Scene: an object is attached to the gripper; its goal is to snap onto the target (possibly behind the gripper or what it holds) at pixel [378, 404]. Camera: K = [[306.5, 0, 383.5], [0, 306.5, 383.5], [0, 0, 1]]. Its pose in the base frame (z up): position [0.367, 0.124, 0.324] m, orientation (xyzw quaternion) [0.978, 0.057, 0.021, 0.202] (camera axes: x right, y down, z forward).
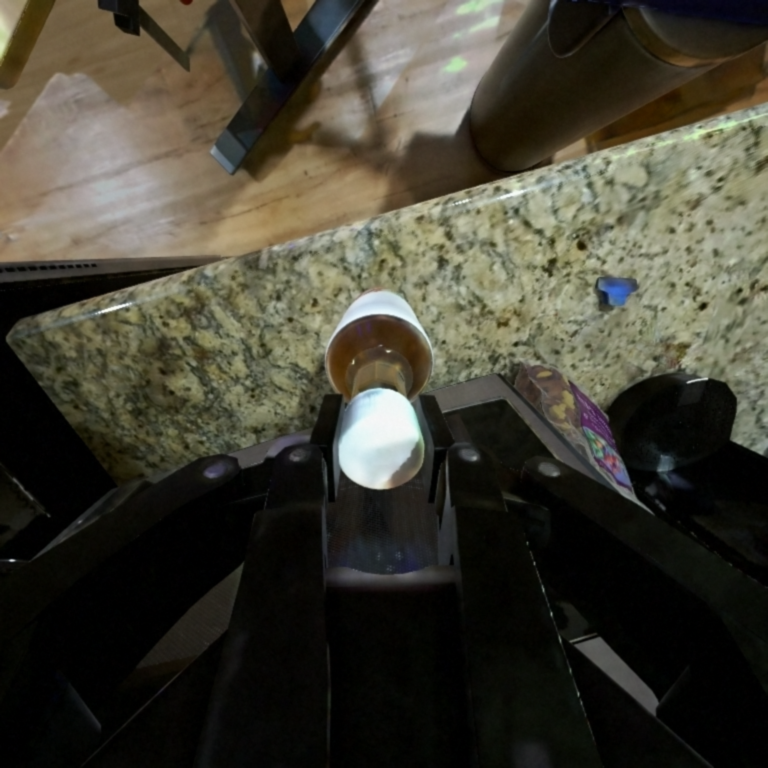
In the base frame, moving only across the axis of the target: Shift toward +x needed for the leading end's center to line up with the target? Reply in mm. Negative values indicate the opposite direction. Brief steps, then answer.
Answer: Move to the right ≈ -0.3 mm, along [0.99, 0.12, 0.00]
Move away from the viewer ≈ -3.3 mm, along [0.12, -0.99, 0.00]
x: -0.3 × 0.99 + -3.3 × 0.12 = -0.7 mm
So: -0.7

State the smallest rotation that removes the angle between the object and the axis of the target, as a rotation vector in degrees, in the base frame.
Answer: [1, -1, 0]

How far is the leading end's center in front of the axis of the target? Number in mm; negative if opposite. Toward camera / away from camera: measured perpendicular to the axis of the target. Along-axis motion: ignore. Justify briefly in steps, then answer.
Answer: Leading end at (379, 422), target at (378, 404)
Gap along the axis ≈ 9.8 mm
Pushed straight on, it lands at (379, 410)
Its miss has a component of 6.6 px away from the viewer
Scale that way ≈ 2.03 px/mm
Offset = 6.6 / 2.03 = 3.3 mm
So: -3.3

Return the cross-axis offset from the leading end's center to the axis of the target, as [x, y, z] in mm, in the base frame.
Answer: [-0.7, 3.2, 0.0]

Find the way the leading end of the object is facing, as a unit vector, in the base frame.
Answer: [-0.01, -0.01, -1.00]

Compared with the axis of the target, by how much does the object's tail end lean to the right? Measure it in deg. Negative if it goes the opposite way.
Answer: +1

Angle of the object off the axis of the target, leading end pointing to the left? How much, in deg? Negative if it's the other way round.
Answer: +1

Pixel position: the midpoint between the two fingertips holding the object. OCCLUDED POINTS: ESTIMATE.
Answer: (379, 414)

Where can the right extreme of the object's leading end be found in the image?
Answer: (416, 421)

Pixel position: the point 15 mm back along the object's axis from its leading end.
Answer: (380, 442)

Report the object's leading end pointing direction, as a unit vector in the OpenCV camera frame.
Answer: [-0.03, -0.39, 0.92]

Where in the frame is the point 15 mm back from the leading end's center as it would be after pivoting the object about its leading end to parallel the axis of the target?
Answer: (379, 443)

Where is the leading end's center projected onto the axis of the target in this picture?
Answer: (378, 415)
